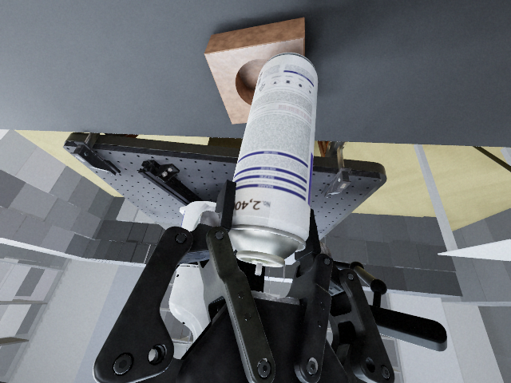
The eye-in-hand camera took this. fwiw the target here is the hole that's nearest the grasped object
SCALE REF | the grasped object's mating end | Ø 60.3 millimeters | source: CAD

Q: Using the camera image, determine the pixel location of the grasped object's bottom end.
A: (287, 81)

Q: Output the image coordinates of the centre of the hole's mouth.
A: (261, 86)

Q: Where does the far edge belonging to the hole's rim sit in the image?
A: (260, 108)

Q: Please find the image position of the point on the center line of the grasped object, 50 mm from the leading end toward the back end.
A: (282, 116)

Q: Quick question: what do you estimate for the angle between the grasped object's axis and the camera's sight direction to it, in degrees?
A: 36°

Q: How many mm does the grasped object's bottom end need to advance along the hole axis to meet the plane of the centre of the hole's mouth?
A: 16.2 mm

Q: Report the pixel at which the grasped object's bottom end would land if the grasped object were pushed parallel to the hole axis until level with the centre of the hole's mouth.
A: (288, 71)

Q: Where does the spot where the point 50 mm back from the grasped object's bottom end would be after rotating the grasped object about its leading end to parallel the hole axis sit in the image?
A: (286, 115)

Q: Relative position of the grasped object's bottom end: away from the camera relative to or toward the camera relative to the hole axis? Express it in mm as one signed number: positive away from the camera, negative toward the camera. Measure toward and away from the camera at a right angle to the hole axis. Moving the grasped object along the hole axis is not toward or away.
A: -19.2

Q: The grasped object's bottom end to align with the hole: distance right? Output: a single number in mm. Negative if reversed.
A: -27.8

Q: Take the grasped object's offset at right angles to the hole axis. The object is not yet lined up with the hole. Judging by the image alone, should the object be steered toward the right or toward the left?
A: Toward the left

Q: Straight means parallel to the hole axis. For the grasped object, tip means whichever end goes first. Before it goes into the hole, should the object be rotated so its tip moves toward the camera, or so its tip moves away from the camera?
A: It should be rotated so its tip moves away from the camera.

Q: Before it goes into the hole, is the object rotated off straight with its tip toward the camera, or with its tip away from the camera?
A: It's rotated with its tip toward the camera.
